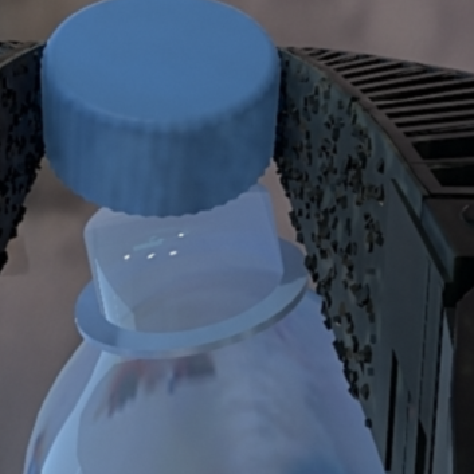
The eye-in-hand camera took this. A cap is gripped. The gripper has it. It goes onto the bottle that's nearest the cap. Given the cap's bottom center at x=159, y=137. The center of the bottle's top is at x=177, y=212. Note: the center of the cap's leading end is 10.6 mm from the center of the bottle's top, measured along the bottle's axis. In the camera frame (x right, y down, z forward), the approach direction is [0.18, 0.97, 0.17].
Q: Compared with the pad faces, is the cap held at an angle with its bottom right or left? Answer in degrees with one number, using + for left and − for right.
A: 0
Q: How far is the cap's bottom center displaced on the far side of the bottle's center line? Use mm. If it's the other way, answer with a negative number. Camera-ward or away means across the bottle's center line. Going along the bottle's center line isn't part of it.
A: 0.5
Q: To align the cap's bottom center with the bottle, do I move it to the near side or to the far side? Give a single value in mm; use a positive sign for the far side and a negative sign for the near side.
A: -0.5
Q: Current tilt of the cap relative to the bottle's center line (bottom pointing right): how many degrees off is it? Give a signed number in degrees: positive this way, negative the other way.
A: -10
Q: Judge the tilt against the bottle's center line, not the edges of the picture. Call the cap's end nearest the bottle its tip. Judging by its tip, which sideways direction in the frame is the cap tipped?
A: Left
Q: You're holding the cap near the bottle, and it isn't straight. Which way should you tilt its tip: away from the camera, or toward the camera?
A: toward
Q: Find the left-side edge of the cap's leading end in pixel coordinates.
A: x=43, y=146
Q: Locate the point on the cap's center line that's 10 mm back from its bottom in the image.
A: x=161, y=75
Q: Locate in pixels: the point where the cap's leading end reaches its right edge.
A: x=272, y=128
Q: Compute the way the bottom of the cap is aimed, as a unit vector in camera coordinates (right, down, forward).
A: [-0.04, 0.87, 0.48]
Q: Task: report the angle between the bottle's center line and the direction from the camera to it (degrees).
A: 67 degrees
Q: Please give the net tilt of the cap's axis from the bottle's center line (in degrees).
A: 23 degrees
